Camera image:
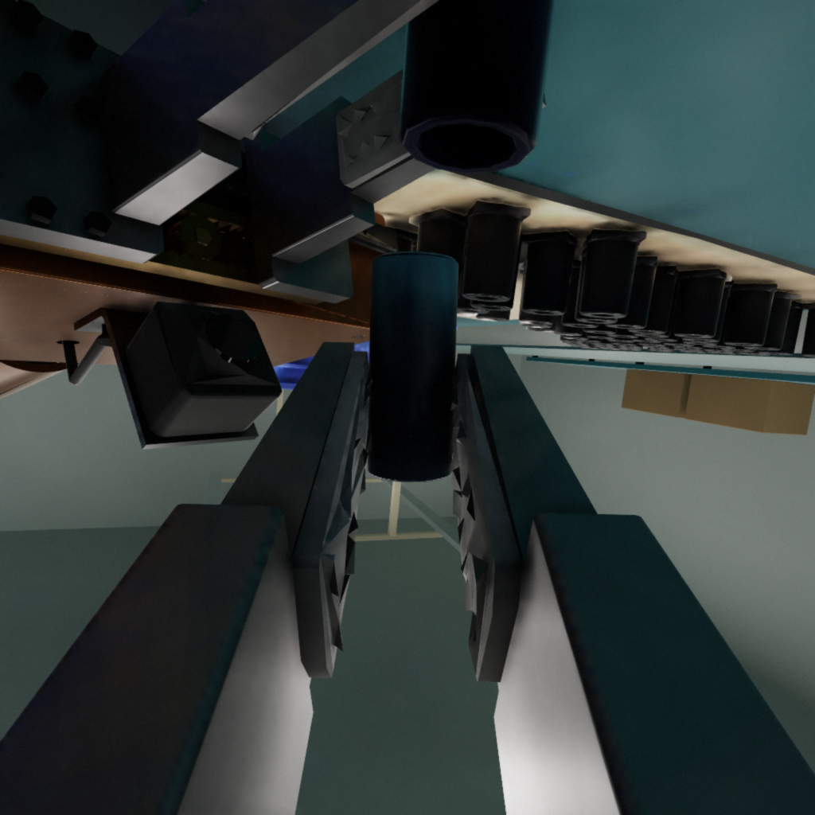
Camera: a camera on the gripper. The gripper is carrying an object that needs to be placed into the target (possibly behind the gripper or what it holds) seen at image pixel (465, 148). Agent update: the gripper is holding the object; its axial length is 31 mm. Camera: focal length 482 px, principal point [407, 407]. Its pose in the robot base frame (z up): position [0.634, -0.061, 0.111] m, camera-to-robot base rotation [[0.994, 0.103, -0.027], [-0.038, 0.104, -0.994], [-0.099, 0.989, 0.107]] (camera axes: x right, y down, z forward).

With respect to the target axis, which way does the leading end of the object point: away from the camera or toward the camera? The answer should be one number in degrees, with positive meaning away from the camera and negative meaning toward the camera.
+1
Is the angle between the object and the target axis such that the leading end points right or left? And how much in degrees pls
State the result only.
4 deg left
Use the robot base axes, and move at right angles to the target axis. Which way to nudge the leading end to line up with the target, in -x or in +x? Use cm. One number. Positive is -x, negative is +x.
-0.56
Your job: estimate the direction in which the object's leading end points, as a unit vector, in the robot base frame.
[-0.07, -0.02, -1.00]
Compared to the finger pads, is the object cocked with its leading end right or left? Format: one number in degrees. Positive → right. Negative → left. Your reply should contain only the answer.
0
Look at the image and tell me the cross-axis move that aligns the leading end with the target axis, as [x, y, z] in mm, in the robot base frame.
[5.6, -0.1, 0.0]
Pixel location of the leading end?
[414, 260]
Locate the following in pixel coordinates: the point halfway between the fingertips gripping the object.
[411, 396]
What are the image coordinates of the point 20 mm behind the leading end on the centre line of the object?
[411, 399]
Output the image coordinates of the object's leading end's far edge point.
[415, 269]
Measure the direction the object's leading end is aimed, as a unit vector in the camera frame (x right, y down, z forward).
[0.03, -1.00, -0.09]
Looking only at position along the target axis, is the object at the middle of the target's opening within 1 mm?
no
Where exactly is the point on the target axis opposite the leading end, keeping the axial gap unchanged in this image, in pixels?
[453, 264]
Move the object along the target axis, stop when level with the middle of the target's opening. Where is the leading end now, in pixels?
[426, 144]
